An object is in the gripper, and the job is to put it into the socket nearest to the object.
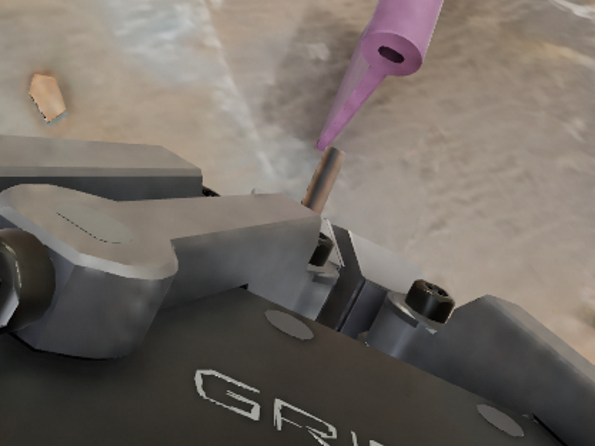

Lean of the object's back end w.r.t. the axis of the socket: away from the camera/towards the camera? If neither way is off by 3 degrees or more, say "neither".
Away

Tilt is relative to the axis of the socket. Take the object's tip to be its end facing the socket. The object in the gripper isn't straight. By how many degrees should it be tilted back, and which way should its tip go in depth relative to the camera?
12°, tip away from the camera

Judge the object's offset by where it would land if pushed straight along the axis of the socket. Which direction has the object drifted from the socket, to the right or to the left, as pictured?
It has drifted to the left.

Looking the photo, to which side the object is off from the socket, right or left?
Left
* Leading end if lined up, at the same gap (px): (351, 161)
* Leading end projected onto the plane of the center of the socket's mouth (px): (377, 43)

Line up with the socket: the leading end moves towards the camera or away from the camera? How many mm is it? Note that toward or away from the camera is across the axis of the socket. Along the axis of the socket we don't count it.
2 mm away

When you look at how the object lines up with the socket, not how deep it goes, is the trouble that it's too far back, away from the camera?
No
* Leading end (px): (336, 149)
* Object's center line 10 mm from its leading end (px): (318, 193)
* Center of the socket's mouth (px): (391, 54)
